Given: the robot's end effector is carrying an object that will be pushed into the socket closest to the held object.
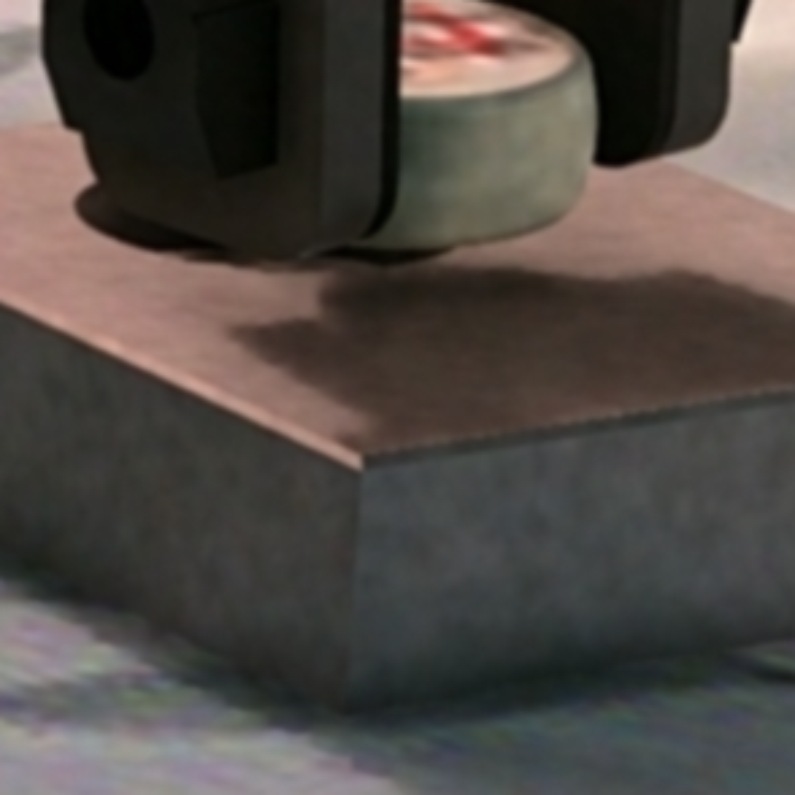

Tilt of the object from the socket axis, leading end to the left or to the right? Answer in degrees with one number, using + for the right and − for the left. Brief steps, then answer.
Leading end at (398, 193)
10 mm back along its center line: (404, 45)
If it were straight, that would be at (408, 42)
The difference has a component of 3.4 px to the left
At about 15.7 px/mm, that's 3.4 / 15.7 = 0.2 mm
Its tail end leans asin(0.2 / 10) = 1° that way, so its leading end points to the right
Final answer: 1
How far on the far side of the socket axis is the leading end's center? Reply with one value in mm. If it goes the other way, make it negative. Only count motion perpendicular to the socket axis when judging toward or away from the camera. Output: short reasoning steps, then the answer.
Leading end at (398, 193), socket at (273, 215)
Gap along the axis ≈ 3.9 mm
Pushed straight in, it lands at (394, 252)
Its miss has a component of 30.0 px nearer to the camera
Scale that way ≈ 4.19 px/mm
Offset = 30.0 / 4.19 = 7.2 mm
Final answer: -7.2
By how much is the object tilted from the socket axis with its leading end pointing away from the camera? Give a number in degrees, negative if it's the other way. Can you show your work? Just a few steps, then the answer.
If it were straight, the object would be seen about 75° from end-on
It's seen about 71° from end-on
Its tail end leans 75 - 71 = 4° nearer to the camera, so its leading end points further from the camera
Final answer: 4
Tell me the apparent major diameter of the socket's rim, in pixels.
398
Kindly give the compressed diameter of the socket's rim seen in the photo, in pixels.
106
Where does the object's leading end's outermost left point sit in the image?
(210, 185)
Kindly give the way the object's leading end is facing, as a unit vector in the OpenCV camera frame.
[-0.06, 0.95, 0.30]
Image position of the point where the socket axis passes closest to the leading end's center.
(277, 156)
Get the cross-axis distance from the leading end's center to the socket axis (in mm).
10.7
